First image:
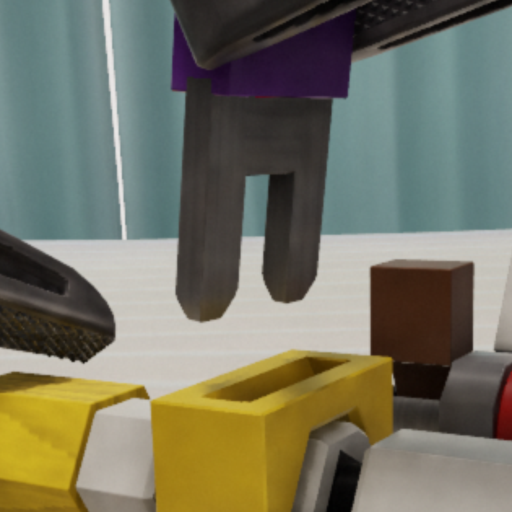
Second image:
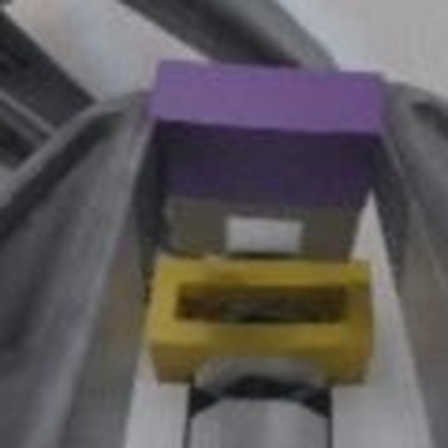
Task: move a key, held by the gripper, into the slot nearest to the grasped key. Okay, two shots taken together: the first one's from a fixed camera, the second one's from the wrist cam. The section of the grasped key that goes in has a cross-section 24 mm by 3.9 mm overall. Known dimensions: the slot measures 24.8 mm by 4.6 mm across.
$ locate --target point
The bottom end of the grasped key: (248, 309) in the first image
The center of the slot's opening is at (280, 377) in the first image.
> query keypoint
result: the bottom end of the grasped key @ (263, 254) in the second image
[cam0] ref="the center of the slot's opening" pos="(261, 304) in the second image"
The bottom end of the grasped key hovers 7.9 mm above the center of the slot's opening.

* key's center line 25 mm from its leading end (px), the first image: (264, 91)
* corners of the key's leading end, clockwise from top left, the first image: (180, 320), (291, 296), (309, 300), (199, 324)
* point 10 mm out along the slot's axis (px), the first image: (278, 293)
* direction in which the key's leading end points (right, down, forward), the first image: [-0.06, 0.95, 0.31]
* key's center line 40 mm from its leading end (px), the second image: (267, 109)
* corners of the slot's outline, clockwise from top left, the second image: (177, 283), (347, 285), (348, 321), (174, 319)
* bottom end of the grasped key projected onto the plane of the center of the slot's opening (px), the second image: (263, 279)
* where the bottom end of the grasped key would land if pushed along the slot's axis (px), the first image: (250, 374)
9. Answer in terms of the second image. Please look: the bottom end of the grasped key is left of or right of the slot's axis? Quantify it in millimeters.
right, 0.2 mm
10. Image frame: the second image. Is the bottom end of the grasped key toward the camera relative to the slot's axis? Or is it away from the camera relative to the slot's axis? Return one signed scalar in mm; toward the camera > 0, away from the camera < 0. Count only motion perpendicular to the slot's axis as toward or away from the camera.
-4.3
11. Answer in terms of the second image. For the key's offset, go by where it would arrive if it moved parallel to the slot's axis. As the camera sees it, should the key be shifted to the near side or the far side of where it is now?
the near side
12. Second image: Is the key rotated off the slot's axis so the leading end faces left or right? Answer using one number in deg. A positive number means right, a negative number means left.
-1
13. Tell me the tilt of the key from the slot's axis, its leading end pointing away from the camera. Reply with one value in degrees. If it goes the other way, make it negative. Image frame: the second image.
7
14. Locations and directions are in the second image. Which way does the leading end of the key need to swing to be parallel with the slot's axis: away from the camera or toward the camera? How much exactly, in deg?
toward, 7 degrees
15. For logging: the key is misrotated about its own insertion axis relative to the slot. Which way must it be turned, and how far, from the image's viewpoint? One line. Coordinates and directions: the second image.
counterclockwise 4 degrees
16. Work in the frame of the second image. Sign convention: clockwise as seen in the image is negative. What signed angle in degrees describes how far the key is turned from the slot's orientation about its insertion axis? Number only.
-4
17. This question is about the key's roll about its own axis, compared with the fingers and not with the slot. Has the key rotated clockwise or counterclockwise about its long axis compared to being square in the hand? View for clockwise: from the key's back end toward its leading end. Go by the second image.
clockwise
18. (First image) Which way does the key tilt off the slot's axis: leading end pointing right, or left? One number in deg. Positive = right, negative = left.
-6
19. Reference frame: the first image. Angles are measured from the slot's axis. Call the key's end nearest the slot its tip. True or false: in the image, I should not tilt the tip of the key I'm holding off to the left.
True
